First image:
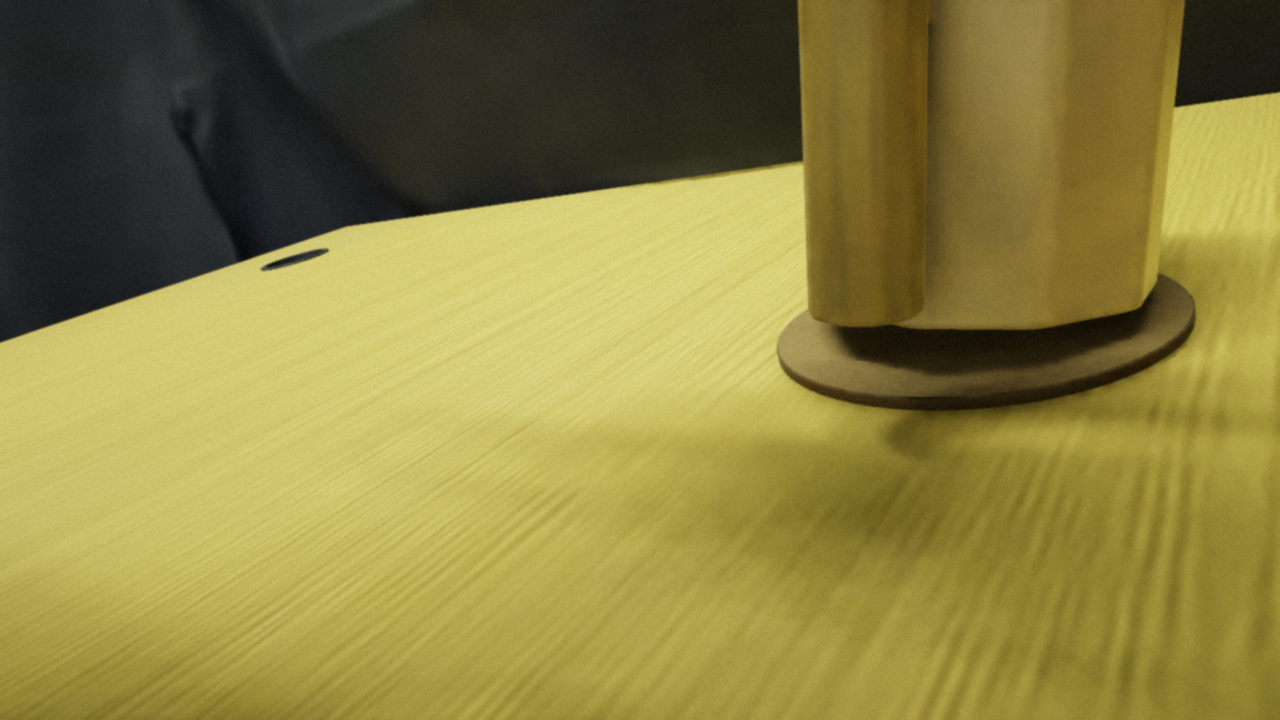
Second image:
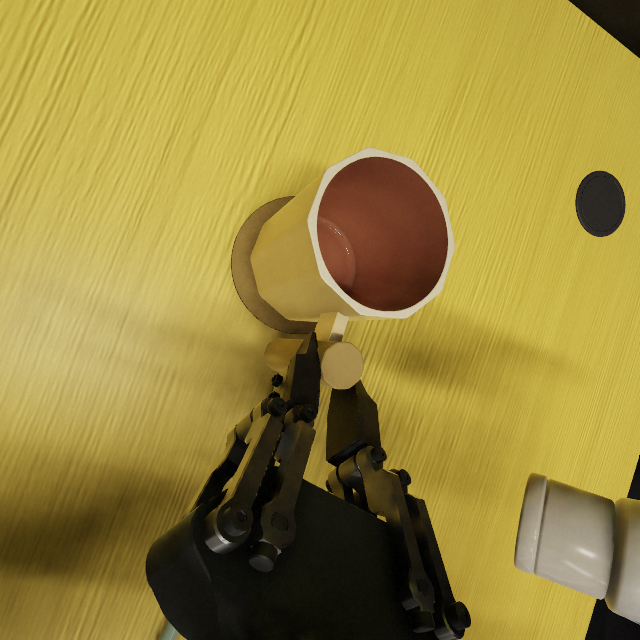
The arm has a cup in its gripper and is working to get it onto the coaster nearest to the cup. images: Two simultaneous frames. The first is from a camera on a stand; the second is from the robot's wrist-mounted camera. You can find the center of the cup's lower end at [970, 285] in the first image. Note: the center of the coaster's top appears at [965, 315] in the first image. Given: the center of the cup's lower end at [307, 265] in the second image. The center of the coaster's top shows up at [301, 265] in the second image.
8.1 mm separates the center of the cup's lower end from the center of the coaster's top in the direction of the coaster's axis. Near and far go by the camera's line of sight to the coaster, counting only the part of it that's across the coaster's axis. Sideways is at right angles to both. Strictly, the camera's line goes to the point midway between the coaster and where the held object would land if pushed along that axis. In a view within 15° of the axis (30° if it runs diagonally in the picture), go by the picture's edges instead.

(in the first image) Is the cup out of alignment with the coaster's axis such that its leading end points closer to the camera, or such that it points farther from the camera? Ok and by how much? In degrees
Closer, 4°
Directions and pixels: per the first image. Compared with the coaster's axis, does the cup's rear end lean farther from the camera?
Yes
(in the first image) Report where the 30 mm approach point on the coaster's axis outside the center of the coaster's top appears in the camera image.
[953, 205]
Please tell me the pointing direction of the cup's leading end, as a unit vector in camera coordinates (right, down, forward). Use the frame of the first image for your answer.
[0.10, 0.94, 0.31]
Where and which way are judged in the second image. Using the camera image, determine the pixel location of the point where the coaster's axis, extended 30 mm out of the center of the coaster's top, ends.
[312, 261]
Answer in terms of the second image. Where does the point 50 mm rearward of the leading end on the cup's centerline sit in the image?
[338, 253]
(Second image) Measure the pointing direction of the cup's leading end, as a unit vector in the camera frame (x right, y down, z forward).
[-0.40, 0.02, 0.91]
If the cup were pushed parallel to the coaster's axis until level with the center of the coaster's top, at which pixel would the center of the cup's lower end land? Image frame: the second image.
[304, 266]
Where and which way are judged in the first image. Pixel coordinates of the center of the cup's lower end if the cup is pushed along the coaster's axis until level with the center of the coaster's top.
[973, 314]
